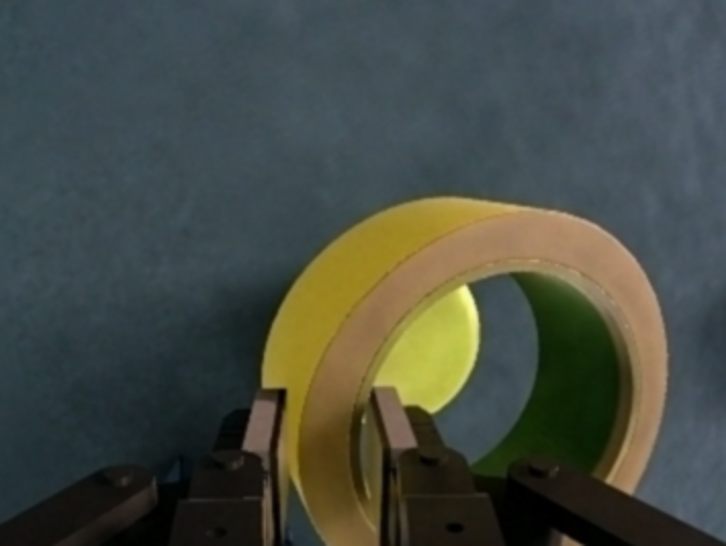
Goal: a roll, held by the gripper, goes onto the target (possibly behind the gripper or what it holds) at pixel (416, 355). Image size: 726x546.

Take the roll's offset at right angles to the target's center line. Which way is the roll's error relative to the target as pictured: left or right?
Right

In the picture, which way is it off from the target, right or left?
right

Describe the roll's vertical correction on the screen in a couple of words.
Move it up

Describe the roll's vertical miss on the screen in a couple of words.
Too far down

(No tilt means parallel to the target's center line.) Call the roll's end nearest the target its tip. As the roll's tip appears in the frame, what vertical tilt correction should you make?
Tip tilted down

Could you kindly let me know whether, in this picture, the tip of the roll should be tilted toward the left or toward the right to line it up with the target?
The tip should be tilted toward the right.

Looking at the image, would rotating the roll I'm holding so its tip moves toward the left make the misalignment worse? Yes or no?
Yes

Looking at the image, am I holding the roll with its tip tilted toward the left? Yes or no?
Yes
